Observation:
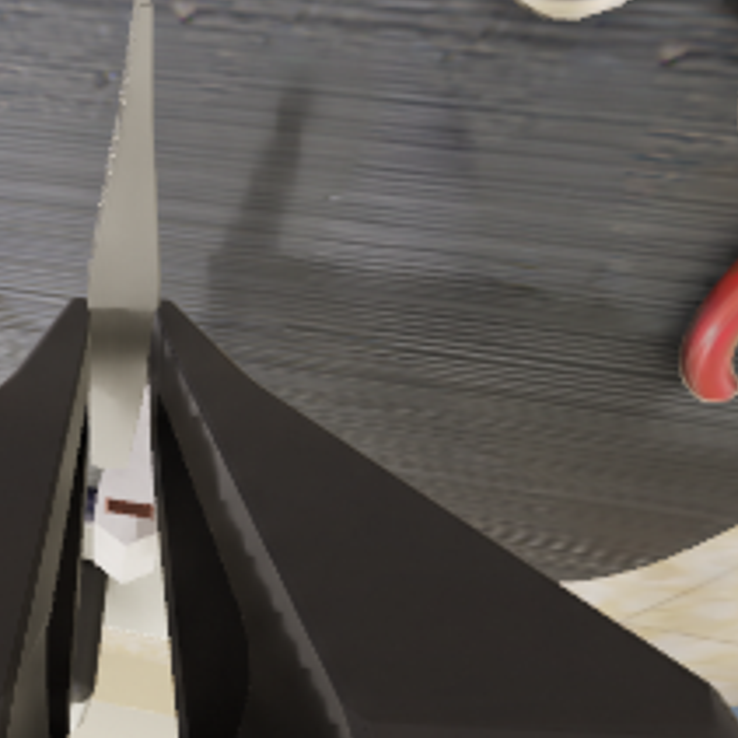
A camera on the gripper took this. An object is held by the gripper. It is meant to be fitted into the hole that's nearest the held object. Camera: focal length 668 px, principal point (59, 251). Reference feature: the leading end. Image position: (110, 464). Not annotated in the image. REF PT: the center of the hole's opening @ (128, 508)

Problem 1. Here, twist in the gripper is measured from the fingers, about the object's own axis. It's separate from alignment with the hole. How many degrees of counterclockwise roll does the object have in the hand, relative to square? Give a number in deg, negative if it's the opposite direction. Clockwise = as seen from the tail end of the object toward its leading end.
0
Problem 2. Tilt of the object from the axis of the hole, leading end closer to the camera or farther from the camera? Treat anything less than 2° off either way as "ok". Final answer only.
Farther
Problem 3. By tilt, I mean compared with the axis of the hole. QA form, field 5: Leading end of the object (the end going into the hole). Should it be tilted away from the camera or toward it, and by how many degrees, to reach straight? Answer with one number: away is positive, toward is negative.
-5°
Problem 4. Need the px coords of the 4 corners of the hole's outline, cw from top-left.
(108, 498), (150, 505), (149, 518), (106, 511)
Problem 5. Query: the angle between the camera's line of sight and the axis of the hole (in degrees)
23°
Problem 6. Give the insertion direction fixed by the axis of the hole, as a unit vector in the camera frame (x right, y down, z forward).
[0.04, 0.69, 0.72]
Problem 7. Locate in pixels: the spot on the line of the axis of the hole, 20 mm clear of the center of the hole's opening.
(132, 470)
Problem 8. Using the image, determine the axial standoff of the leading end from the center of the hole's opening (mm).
16.1 mm
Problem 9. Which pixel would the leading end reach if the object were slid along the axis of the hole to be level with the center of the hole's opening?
(109, 494)
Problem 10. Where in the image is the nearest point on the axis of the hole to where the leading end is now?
(131, 478)
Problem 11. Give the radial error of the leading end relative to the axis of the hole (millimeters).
5.6 mm
